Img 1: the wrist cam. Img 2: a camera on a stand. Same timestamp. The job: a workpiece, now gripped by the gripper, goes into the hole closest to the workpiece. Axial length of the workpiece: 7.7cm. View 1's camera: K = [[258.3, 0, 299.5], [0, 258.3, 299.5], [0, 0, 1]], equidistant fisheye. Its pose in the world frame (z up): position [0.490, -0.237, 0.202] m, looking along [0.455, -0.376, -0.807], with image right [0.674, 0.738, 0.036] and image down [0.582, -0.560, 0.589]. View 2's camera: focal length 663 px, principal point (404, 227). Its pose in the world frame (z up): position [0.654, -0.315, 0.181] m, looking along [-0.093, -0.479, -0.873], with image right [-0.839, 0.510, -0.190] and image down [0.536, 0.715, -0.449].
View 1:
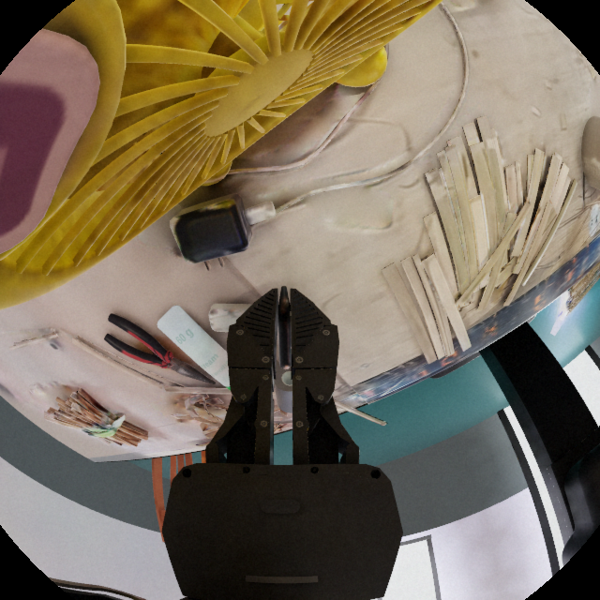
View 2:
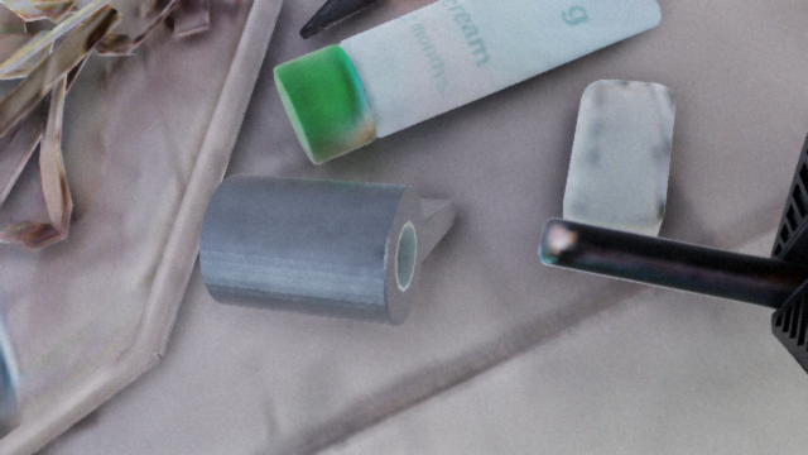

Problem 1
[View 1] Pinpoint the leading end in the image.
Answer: (285, 366)
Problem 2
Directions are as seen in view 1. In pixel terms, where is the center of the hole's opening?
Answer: (289, 378)
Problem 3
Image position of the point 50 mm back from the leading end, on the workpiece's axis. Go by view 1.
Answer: (284, 317)
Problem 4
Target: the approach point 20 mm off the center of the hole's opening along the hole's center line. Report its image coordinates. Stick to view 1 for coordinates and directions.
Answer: (289, 366)
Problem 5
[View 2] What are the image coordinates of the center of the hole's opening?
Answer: (406, 256)
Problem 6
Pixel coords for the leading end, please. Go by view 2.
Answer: (542, 239)
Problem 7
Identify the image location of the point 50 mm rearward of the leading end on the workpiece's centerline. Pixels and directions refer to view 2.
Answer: (790, 287)
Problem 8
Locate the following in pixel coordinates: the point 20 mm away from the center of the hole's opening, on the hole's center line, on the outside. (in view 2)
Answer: (493, 264)
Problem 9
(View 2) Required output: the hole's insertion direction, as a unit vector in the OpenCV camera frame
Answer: [-0.96, -0.08, 0.25]
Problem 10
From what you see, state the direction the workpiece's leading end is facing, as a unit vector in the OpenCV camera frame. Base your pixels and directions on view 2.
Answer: [-0.98, -0.19, 0.09]
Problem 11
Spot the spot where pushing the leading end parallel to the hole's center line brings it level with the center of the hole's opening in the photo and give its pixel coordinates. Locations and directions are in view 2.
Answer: (401, 227)
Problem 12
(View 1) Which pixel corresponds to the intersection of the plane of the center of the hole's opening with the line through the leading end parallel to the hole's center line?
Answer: (286, 385)
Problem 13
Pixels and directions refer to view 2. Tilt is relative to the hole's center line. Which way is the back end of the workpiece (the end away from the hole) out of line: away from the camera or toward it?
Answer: Away from the camera
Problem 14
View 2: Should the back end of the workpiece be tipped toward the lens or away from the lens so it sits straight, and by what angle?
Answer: Toward the lens, 9.6°
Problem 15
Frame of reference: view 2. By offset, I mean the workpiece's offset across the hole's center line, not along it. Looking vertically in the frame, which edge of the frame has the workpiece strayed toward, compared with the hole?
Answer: The top edge
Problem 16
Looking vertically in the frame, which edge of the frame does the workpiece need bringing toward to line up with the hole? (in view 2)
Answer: The bottom edge
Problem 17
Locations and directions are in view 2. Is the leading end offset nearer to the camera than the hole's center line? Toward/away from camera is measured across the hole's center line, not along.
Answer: Yes
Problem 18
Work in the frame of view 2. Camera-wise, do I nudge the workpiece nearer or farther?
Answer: farther
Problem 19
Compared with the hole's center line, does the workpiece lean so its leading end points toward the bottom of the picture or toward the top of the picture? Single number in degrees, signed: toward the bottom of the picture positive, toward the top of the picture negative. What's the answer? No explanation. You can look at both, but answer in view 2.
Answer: -5.7
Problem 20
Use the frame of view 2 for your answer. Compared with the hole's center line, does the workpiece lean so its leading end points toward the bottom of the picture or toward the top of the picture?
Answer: Up
